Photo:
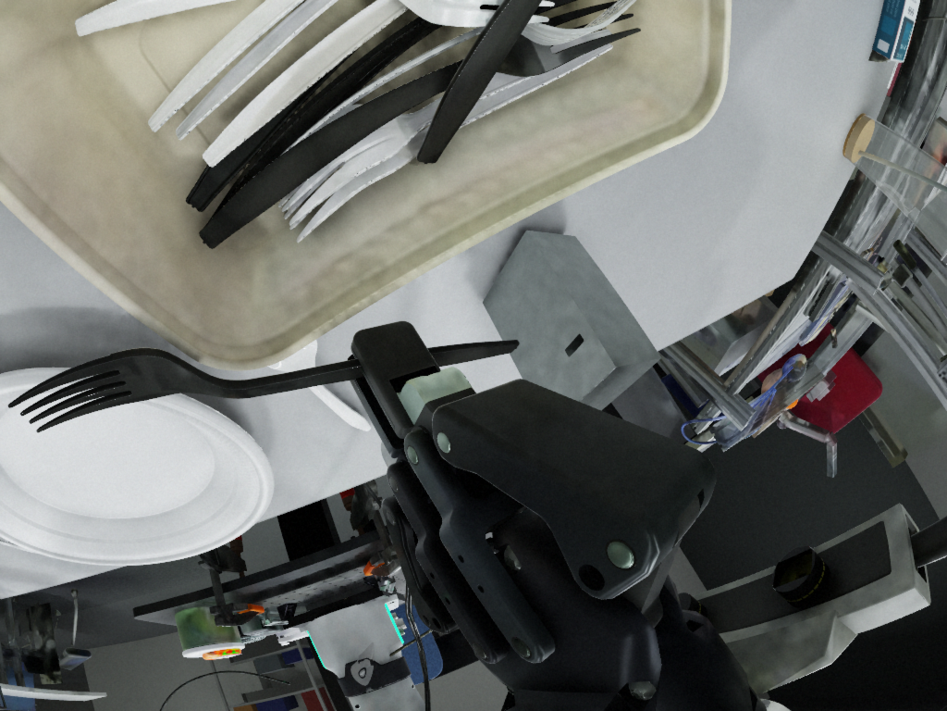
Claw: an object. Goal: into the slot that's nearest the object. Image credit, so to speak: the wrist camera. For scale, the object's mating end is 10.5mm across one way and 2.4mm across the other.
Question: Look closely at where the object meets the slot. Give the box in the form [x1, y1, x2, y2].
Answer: [440, 240, 630, 430]
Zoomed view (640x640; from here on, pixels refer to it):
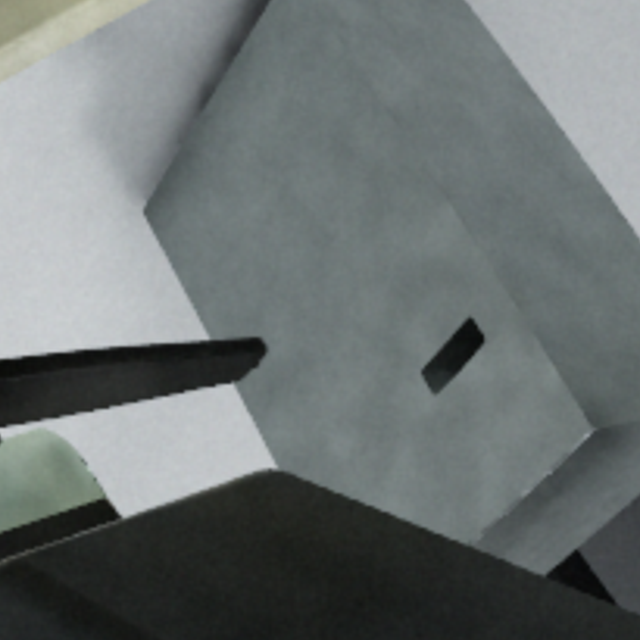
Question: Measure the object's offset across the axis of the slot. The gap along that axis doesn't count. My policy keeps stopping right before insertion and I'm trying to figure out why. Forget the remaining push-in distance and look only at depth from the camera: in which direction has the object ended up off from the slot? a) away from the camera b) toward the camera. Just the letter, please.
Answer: a
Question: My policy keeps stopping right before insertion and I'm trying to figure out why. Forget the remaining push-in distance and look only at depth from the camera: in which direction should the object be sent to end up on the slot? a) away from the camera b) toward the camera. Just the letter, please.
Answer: b
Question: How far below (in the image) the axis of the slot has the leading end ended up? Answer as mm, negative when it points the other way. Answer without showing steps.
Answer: -2.7
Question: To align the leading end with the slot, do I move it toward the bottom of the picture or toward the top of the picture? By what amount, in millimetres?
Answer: 2.7 mm down
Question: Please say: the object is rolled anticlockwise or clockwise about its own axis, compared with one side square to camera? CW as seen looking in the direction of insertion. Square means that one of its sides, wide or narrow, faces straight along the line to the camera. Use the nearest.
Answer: anticlockwise
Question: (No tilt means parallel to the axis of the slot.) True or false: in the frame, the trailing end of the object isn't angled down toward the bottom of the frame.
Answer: False
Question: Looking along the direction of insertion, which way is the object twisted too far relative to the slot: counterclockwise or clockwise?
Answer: clockwise
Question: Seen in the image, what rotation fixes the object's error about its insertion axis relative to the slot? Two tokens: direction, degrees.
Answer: anticlockwise 6
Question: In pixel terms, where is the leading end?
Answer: [256, 358]
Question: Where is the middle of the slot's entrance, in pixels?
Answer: [452, 357]
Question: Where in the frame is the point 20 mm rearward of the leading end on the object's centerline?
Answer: [118, 380]
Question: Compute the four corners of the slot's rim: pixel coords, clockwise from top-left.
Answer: [470, 314], [487, 341], [435, 398], [419, 372]
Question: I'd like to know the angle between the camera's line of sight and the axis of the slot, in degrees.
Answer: 43
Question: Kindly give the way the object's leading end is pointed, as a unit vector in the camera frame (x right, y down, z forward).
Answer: [0.83, -0.14, 0.54]
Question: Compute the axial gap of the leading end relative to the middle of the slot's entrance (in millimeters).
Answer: 30.3
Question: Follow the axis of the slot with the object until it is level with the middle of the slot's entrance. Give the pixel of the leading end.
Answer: [432, 339]
